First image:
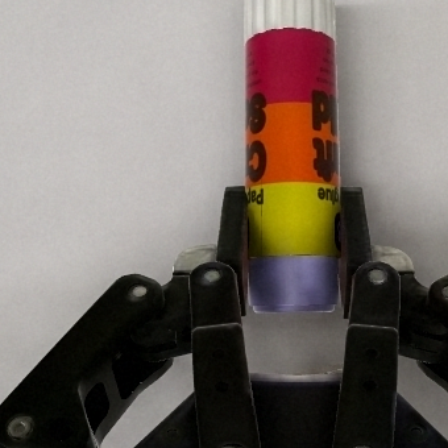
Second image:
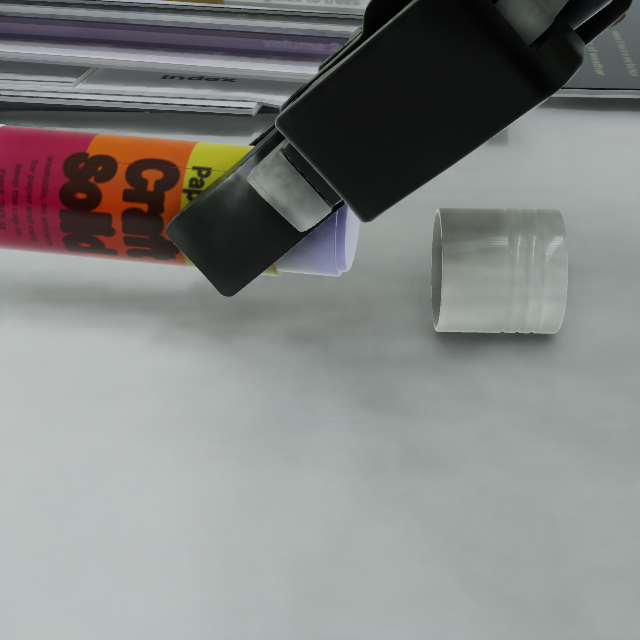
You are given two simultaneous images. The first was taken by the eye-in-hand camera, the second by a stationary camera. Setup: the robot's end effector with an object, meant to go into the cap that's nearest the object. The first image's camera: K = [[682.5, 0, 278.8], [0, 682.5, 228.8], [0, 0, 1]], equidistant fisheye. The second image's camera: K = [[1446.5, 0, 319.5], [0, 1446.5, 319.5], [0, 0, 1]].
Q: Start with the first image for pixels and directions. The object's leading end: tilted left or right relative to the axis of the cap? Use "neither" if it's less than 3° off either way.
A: Left

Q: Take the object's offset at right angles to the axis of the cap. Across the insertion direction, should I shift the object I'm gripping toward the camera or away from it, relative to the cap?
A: I should shift it away from the camera.

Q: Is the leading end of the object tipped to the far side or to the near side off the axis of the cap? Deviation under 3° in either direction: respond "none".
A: none

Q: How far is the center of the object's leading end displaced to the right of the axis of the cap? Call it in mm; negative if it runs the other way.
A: -4

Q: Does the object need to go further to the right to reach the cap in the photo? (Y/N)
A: Y
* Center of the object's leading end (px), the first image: (294, 312)
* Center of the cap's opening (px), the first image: (318, 370)
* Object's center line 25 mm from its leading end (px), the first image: (293, 229)
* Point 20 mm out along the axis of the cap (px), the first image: (305, 309)
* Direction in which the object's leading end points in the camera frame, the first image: [0.01, 0.99, -0.12]
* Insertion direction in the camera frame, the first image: [0.20, 0.97, -0.14]
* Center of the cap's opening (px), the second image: (436, 269)
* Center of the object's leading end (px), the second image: (353, 219)
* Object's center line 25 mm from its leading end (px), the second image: (246, 209)
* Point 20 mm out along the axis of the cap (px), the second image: (351, 269)
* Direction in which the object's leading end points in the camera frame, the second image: [0.98, 0.10, -0.15]
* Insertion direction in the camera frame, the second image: [1.00, 0.01, 0.01]
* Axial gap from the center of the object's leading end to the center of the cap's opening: 20 mm
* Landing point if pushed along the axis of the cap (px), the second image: (440, 219)
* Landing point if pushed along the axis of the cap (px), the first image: (307, 376)

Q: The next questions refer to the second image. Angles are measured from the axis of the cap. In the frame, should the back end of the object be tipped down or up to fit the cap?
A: down

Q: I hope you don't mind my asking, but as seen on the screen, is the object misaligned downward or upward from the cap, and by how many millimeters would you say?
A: Upward, 12 mm

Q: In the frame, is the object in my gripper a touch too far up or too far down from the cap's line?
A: up
